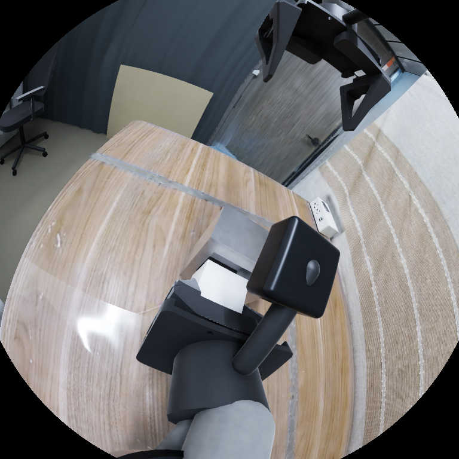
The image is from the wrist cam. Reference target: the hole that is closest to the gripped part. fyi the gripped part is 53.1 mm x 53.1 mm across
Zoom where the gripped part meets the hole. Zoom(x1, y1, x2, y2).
zoom(160, 220, 270, 330)
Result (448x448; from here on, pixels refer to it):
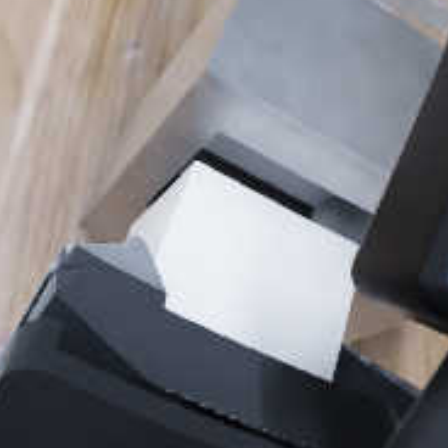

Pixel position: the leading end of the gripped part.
(240, 236)

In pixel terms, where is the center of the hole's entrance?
(262, 216)

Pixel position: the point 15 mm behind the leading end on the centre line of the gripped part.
(225, 280)

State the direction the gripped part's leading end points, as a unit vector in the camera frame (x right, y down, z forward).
[0.26, -0.69, 0.68]

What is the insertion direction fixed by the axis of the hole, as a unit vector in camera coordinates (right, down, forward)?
[0.25, -0.69, 0.68]

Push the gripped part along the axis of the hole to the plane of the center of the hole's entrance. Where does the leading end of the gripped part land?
(244, 224)

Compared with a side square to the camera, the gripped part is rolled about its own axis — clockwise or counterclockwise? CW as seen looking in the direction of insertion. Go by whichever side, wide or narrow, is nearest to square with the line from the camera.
Clockwise

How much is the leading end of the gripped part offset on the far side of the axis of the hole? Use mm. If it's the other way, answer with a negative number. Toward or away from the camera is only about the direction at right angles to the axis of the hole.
8

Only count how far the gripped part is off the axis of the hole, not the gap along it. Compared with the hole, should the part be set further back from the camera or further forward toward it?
Further forward

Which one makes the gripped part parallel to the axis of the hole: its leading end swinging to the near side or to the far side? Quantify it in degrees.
0°

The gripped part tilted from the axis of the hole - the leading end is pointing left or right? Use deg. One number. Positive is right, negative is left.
0
